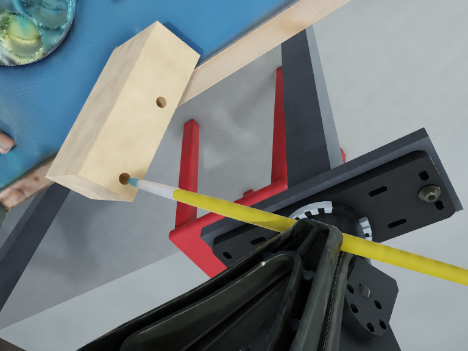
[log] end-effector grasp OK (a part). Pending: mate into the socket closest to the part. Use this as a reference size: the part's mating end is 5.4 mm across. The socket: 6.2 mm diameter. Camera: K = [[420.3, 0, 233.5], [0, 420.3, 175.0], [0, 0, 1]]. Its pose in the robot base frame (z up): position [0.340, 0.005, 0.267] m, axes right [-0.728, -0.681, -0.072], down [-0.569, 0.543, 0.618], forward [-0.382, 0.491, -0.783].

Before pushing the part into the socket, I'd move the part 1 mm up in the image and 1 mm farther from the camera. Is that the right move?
Not yet. That move goes the wrong way. Swing the part's back end 9 degrees up in the image and 4 degrees closer to the camera, pivoting on its leading end. Shift the part 1 mm up in the image and 1 mm closer to the camera. Then guide it straight in.
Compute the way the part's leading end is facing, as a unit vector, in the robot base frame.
[0.27, 0.75, -0.61]
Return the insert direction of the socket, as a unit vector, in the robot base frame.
[0.13, 0.82, -0.56]
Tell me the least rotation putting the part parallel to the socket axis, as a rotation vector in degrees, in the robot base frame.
[4, 4, 7]
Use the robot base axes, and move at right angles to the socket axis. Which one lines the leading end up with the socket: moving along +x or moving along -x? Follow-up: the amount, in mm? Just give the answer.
2 mm +x
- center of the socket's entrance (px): (124, 178)
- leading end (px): (128, 180)
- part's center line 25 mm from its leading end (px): (154, 187)
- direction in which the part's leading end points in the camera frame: [-0.66, -0.13, 0.74]
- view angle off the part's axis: 29 degrees
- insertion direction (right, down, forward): [-0.61, 0.02, 0.79]
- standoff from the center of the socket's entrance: 2 mm
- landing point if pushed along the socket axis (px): (127, 180)
